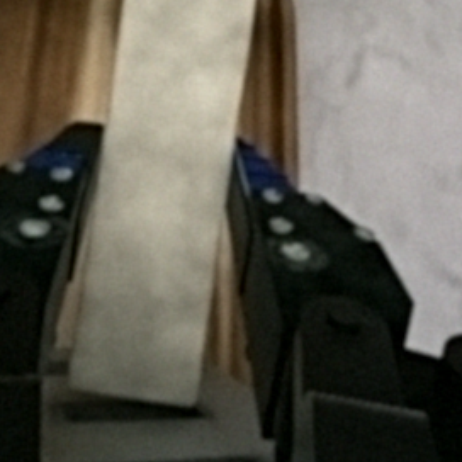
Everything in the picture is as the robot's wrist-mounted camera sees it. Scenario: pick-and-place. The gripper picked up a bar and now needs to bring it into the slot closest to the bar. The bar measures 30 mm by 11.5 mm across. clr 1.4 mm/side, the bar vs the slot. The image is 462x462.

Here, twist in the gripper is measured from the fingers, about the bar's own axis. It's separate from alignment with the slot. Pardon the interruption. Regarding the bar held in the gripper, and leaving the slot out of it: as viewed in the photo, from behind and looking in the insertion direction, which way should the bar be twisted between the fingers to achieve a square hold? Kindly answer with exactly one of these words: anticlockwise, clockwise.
anticlockwise

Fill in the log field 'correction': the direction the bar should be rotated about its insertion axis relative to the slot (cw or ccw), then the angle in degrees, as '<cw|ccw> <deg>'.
ccw 22

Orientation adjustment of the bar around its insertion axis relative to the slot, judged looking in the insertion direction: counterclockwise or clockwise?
counterclockwise

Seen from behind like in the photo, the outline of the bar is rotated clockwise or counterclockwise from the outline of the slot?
clockwise

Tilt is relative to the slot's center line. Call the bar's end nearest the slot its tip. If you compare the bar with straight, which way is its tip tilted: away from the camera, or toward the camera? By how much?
Away from the camera, 14 degrees

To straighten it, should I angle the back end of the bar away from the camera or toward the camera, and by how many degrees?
Away from the camera, 14 degrees
